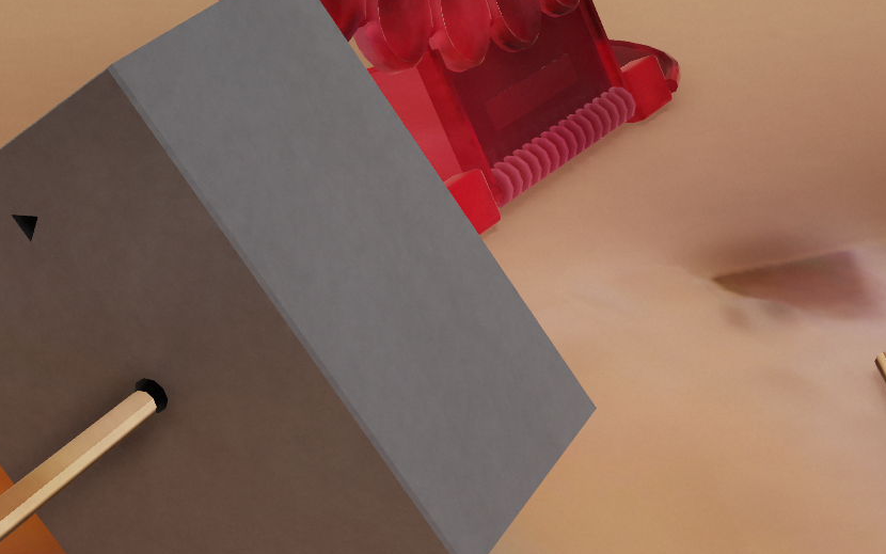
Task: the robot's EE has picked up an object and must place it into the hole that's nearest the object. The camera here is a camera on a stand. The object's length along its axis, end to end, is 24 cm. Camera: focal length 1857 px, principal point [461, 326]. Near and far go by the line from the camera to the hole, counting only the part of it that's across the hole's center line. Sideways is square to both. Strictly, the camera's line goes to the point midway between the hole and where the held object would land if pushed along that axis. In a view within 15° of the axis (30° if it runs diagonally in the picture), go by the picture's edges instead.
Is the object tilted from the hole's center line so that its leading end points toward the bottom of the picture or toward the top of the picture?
Down
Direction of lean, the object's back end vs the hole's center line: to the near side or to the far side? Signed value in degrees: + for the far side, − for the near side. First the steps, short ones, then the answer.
Leading end at [143, 404]
30 mm back along its center line: [6, 513]
If it were straight, that would be at [4, 525]
The difference has a component of 8.6 px to the near side
At about 5.49 px/mm, that's 8.6 / 5.49 = 1.6 mm
Its back end leans asin(1.6 / 30) = 3° that way, so its leading end points to the far side
Final answer: -3
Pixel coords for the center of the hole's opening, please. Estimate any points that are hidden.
[151, 395]
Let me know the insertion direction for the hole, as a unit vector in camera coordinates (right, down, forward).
[0.41, -0.44, 0.80]
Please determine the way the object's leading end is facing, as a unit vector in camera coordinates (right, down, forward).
[0.40, -0.40, 0.83]
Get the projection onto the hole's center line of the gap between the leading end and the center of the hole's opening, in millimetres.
1.8 mm
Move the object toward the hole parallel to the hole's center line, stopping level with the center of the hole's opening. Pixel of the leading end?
[150, 397]
